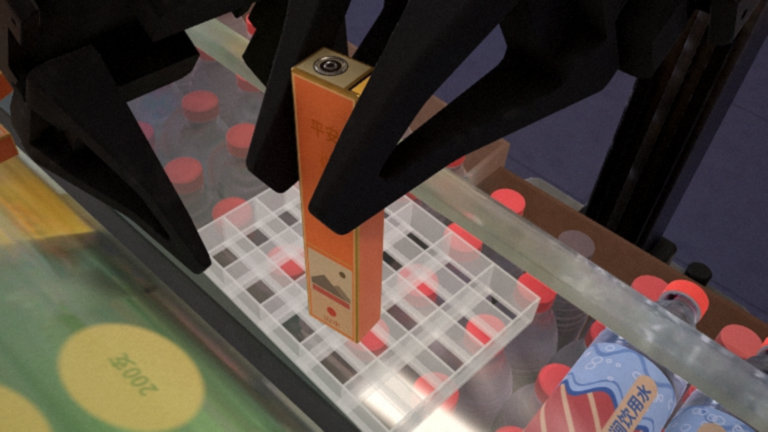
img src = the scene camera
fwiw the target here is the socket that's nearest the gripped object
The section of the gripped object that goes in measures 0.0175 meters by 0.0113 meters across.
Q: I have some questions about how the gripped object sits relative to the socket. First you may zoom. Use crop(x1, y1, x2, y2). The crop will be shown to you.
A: crop(200, 152, 480, 432)
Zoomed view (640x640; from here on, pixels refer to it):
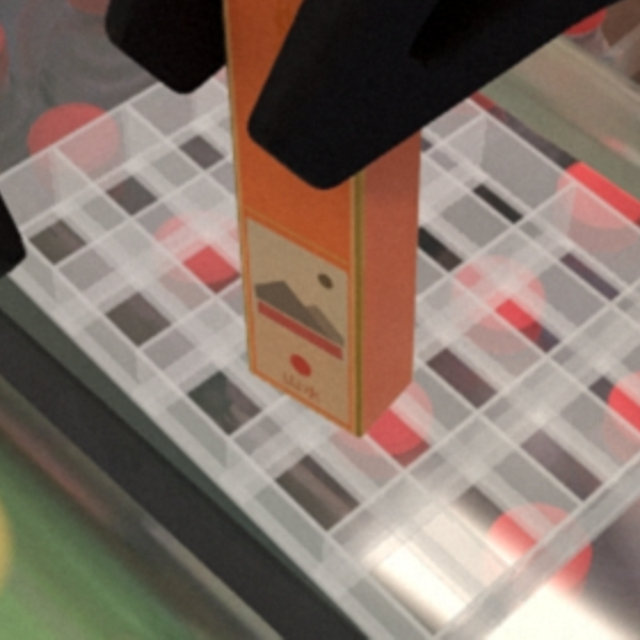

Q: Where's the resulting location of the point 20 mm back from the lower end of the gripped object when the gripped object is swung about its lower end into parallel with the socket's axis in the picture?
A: (335, 276)

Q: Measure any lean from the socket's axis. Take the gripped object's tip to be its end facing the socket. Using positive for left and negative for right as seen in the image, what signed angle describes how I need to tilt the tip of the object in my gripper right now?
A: 2°

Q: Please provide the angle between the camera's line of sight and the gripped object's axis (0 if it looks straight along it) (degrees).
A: 38

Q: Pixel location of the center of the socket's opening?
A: (316, 455)

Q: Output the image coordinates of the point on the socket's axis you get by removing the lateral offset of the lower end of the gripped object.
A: (320, 366)

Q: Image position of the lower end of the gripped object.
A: (330, 377)

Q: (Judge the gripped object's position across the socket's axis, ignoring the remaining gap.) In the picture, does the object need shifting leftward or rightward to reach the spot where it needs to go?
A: It needs shifting leftward.

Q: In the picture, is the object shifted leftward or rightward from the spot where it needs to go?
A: It's shifted rightward.

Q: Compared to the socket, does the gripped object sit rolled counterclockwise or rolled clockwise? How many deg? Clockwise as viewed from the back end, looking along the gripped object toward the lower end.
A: 9° counterclockwise

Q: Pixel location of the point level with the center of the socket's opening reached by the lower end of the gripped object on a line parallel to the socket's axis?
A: (326, 465)

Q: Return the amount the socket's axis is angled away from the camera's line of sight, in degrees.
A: 32

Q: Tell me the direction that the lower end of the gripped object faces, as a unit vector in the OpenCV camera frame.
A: [-0.03, 0.72, 0.70]

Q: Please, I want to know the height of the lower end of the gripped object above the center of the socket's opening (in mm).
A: 20

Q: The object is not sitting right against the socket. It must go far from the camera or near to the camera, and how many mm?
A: Far from the camera, by 2 mm.

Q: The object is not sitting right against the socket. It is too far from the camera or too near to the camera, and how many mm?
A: Too near to the camera, by 2 mm.

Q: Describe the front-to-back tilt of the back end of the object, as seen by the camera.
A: Leaning away from the camera

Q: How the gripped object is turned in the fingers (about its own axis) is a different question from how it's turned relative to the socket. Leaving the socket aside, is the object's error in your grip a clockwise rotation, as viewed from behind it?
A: No

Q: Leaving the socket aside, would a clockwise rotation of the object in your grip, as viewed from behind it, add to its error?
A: No
